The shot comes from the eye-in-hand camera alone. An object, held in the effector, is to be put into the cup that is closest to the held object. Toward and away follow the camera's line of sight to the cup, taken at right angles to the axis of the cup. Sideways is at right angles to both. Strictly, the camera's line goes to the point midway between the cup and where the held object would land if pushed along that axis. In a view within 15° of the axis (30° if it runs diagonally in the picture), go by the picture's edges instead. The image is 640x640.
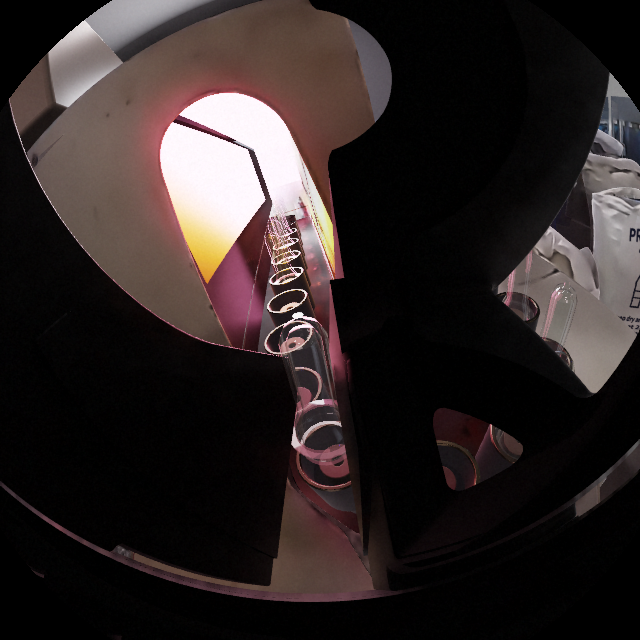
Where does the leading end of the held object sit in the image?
(327, 442)

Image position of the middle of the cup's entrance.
(333, 453)

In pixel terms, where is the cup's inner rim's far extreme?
(319, 428)

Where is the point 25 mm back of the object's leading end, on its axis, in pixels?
(319, 410)

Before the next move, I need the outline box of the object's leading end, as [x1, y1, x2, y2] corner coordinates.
[300, 420, 354, 465]

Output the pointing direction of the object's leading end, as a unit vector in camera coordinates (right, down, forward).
[0.14, 0.83, 0.53]

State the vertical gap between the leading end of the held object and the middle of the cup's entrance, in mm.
6.4

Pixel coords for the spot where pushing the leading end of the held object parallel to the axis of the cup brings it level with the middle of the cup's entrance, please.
(330, 447)

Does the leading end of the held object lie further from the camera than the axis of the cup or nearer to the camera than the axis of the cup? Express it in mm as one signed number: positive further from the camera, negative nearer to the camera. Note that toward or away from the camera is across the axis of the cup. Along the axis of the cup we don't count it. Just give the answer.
3.6

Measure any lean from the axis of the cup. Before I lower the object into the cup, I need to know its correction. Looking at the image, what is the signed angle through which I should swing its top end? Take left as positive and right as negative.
8°

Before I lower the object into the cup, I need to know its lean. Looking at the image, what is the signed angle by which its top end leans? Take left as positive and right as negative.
-8°
